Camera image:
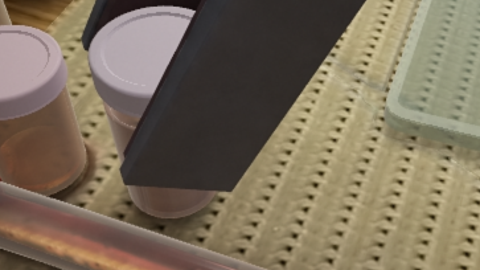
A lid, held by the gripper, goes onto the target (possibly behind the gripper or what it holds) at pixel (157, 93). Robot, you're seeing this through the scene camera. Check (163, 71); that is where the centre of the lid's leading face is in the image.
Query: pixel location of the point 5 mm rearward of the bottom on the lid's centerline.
(159, 49)

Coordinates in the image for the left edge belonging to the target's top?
(102, 102)

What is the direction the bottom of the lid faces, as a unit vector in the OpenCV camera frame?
[-0.07, 0.64, 0.76]

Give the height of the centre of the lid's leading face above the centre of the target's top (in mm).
16.9 mm

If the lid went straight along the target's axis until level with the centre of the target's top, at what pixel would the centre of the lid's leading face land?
(174, 135)

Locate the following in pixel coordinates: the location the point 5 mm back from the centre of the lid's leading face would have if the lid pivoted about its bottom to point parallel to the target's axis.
(159, 49)

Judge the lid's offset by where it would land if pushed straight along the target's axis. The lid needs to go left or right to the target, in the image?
Left

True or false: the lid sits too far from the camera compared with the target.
False

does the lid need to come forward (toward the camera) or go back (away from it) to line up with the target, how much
back, 12.3 mm
